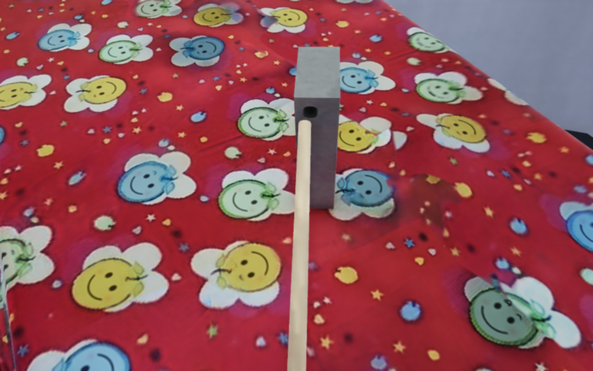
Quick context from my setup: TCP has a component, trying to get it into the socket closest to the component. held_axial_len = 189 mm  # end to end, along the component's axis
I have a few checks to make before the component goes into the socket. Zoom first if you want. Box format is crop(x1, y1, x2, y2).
crop(250, 60, 380, 190)
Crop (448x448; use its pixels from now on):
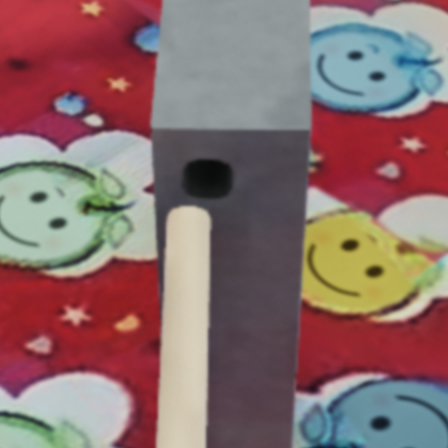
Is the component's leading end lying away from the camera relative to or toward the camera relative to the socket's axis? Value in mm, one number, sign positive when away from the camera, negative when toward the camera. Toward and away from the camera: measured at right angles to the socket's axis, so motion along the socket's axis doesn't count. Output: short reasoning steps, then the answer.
Leading end at (188, 219), socket at (207, 179)
Gap along the axis ≈ 10.1 mm
Pushed straight in, it lands at (192, 158)
Its miss has a component of 20.0 px toward the camera
Scale that way ≈ 6.78 px/mm
Offset = 20.0 / 6.78 = 2.9 mm
=> -2.9
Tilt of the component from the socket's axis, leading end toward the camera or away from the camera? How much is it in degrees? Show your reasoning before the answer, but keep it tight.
If it were straight, the component would be seen about 43° from end-on
It's seen about 42° from end-on
Its rear end leans 43 - 42 = 1° toward the camera, so its leading end points away from the camera
=> Away, 1 degree
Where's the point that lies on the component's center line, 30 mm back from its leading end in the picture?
(181, 431)
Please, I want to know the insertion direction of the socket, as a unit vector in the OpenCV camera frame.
[0.06, -0.78, 0.63]
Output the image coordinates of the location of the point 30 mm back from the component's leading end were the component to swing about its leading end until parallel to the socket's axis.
(174, 434)
